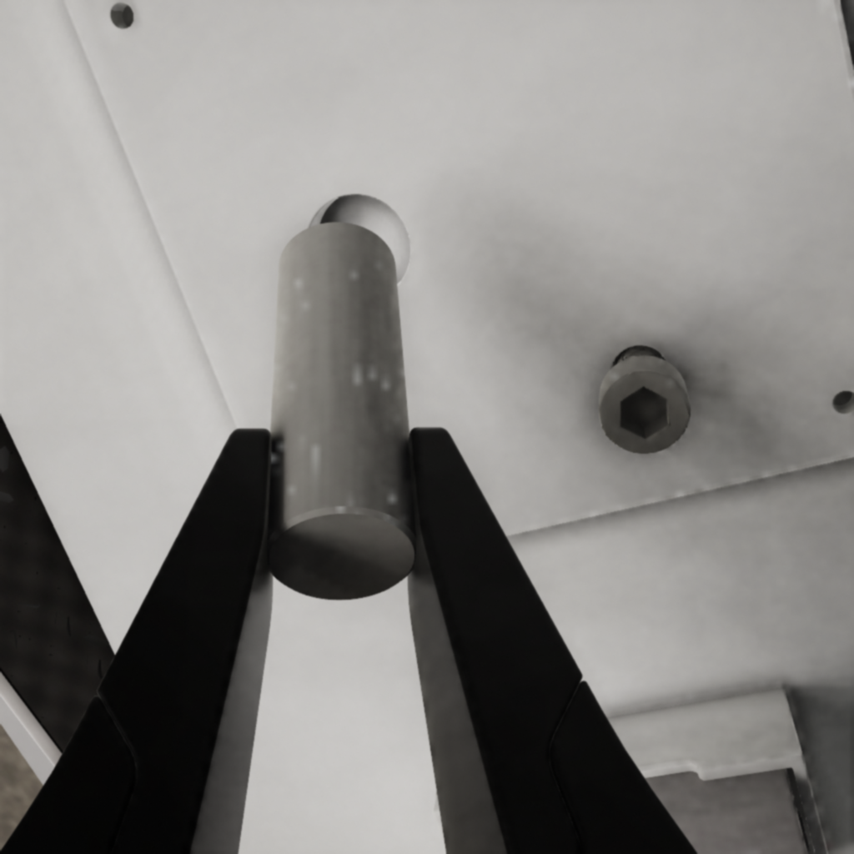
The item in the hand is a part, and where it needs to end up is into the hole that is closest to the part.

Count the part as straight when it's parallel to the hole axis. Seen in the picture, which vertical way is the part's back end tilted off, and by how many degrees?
Down, 26°
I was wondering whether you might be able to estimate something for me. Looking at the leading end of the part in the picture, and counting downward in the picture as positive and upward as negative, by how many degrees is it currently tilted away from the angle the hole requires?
-26°
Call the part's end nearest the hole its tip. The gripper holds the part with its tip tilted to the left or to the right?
The tip is tilted to the left.
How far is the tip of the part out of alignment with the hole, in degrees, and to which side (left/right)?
13 degrees, left
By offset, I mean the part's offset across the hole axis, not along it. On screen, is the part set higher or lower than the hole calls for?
higher
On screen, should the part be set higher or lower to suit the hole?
lower
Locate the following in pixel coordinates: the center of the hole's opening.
(357, 248)
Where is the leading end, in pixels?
(337, 268)
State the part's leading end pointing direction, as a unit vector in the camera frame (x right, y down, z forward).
[-0.07, -0.72, 0.69]
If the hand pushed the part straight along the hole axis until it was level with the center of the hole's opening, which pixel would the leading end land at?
(375, 239)
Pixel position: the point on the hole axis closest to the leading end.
(317, 279)
